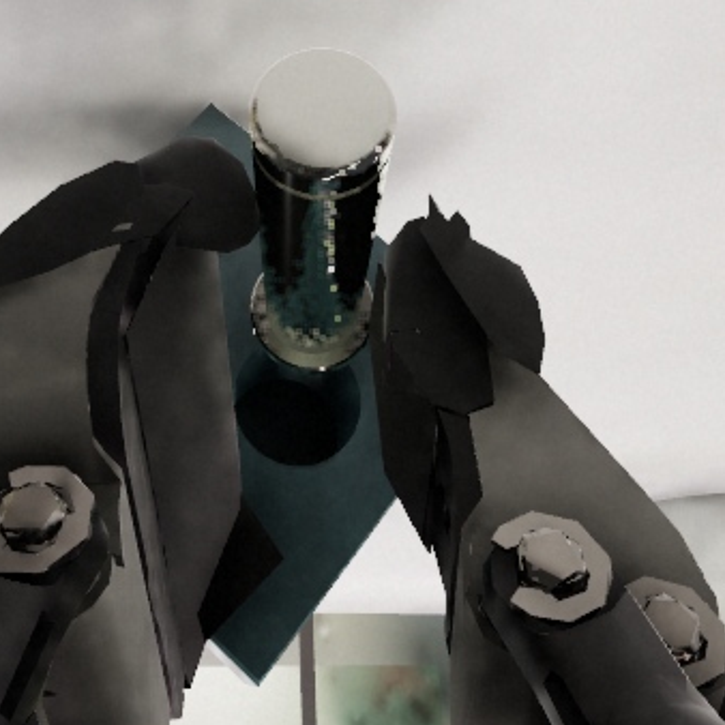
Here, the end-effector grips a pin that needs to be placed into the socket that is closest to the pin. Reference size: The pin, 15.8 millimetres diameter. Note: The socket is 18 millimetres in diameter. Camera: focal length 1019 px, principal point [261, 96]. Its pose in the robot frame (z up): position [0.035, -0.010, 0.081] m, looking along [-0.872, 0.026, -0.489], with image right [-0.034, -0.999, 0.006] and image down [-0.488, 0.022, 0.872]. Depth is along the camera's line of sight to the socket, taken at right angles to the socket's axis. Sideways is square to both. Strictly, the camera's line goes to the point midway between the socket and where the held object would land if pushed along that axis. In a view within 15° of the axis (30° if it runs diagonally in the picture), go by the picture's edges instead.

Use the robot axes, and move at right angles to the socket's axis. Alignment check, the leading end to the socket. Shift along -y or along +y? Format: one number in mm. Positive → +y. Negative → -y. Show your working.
Move right ≈ 2.4 mm, along [-0.09, -0.91, 0.39]
Move farther from the camera ≈ -6.5 mm, along [-0.04, -0.39, -0.92]
y: 2.4 × -0.91 + -6.5 × -0.39 = 0.4 mm
Answer: 0.4
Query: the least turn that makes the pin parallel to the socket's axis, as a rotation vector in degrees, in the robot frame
[0, 1, -6]
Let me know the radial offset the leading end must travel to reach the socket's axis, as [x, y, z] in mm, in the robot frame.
[0.0, 0.4, 6.9]
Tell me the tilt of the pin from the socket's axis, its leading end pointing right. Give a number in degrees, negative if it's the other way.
5
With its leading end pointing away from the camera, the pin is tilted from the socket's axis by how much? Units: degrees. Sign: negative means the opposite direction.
3
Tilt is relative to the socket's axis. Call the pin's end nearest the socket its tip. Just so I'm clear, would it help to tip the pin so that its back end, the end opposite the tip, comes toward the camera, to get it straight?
No
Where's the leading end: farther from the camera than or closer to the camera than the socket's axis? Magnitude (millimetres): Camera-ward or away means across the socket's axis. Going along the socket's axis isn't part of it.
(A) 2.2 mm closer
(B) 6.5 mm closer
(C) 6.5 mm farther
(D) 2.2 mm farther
C
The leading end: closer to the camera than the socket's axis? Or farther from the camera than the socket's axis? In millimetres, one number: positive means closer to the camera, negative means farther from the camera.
-6.5
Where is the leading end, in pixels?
[312, 313]
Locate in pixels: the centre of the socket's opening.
[297, 399]
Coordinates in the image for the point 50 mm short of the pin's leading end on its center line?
[320, 151]
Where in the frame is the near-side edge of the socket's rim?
[272, 460]
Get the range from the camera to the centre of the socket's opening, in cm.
15.0 cm
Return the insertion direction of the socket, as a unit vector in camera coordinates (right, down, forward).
[-0.07, 0.49, 0.87]
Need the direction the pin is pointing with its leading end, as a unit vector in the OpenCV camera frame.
[0.03, 0.47, 0.88]
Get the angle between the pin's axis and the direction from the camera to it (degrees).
16 degrees
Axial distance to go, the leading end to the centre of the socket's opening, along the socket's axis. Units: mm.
Can't tell exactly when looking along the axis: roughly 5 to 21 mm. A look from the side would settle it.
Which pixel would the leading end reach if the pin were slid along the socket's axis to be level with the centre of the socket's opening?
[298, 350]
